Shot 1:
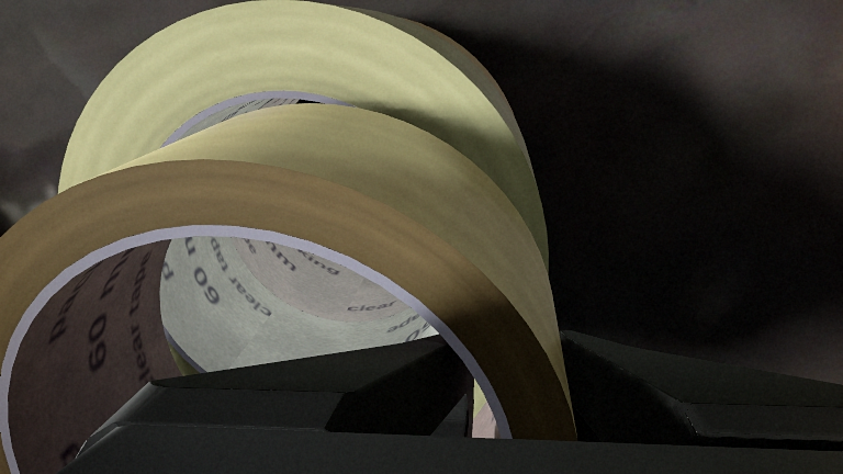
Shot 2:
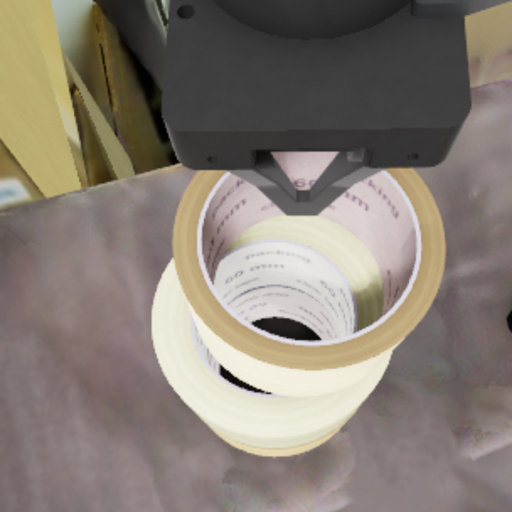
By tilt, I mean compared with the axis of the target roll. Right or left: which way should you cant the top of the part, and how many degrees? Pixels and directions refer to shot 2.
Left, 2 degrees
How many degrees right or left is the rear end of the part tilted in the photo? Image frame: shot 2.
2° right.
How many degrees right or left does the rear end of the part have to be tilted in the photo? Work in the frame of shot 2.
2° left.
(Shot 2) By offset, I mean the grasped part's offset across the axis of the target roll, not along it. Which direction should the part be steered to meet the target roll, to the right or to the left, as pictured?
It should be steered to the left.
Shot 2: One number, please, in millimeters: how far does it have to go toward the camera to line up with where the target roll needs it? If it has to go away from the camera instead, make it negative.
+9 mm
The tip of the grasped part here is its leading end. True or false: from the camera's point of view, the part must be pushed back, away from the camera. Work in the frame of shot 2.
False
